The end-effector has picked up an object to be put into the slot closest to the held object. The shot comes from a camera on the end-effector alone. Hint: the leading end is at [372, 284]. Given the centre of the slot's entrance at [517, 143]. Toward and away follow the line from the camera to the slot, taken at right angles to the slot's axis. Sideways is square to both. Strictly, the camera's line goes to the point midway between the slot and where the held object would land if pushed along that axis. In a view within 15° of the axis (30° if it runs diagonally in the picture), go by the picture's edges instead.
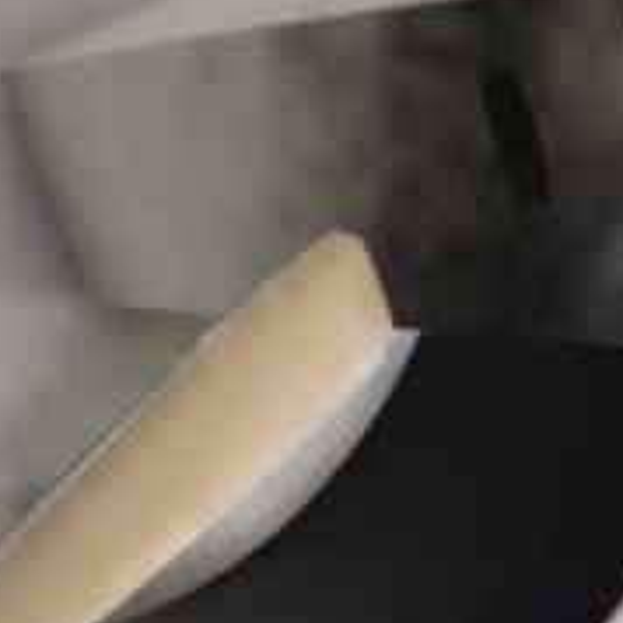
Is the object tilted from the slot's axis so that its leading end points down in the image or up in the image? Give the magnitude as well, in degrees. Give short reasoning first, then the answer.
Leading end at [372, 284]
30 mm back along its center line: [162, 483]
If it were straight, that would be at [159, 479]
The difference has a component of 4.7 px down in the image
At about 12.72 px/mm, that's 4.7 / 12.72 = 0.4 mm
Its tail end leans asin(0.4 / 30) = 1° that way, so its leading end points up in the image
Answer: Up, 1 degree
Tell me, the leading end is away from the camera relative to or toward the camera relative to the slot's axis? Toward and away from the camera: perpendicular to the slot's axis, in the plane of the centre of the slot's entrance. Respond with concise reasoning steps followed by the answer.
Leading end at [372, 284], slot at [517, 143]
Gap along the axis ≈ 23.1 mm
Pushed straight in, it lands at [491, 174]
Its miss has a component of 40.6 px away from the camera
Scale that way ≈ 7.15 px/mm
Offset = 40.6 / 7.15 = 5.7 mm
Answer: Away
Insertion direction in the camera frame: [0.56, -0.49, 0.66]
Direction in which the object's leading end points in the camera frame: [0.55, -0.50, 0.66]
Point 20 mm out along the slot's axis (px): [416, 235]
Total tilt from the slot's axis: 1 degree
